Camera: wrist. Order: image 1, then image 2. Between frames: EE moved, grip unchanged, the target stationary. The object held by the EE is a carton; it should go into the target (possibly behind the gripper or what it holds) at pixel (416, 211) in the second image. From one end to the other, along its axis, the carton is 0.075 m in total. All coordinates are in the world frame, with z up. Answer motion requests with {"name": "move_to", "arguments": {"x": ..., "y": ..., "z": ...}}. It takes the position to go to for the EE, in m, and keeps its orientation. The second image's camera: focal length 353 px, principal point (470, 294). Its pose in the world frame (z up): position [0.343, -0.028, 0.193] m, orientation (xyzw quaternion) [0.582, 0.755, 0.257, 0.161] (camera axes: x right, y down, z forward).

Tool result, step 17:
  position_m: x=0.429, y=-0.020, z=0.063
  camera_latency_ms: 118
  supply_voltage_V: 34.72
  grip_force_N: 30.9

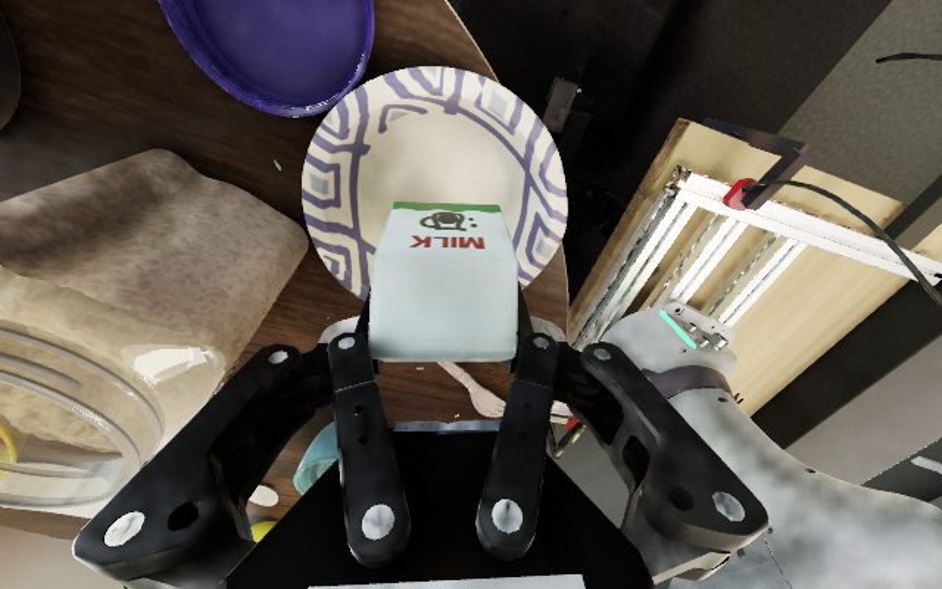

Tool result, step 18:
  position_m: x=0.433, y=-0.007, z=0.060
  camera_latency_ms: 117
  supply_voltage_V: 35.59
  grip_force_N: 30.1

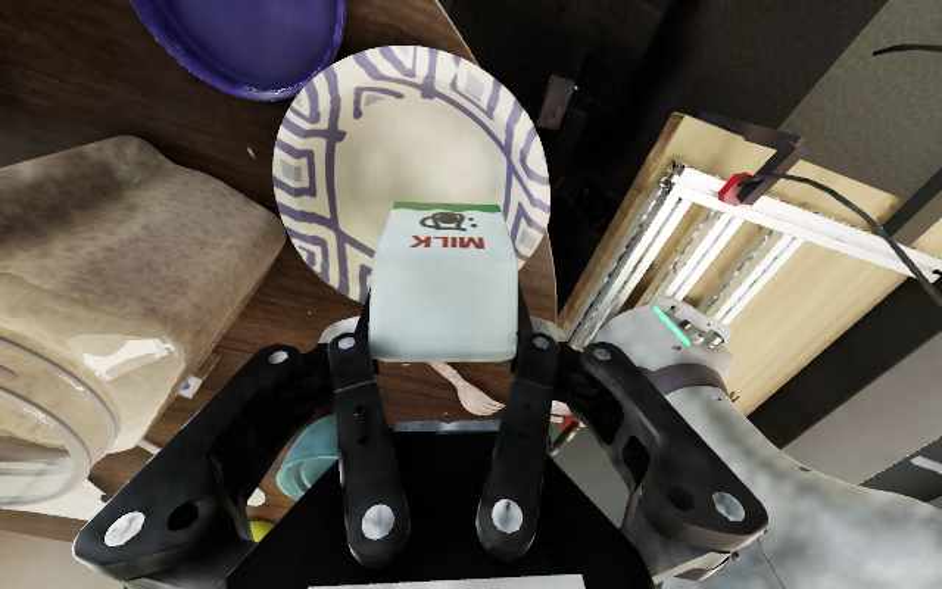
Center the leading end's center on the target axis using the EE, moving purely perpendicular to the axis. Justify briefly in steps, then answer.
Now at x=0.433, y=-0.007, z=0.060
Move by x=-0.005, y=-0.019, z=0.000
x: 0.433 - 0.005 = 0.428
y: -0.007 - 0.019 = -0.026
z: 0.060 + 0.000 = 0.060
=> {"name": "move_to", "arguments": {"x": 0.428, "y": -0.026, "z": 0.060}}
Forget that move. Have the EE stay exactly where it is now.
{"name": "move_to", "arguments": {"x": 0.433, "y": -0.007, "z": 0.060}}
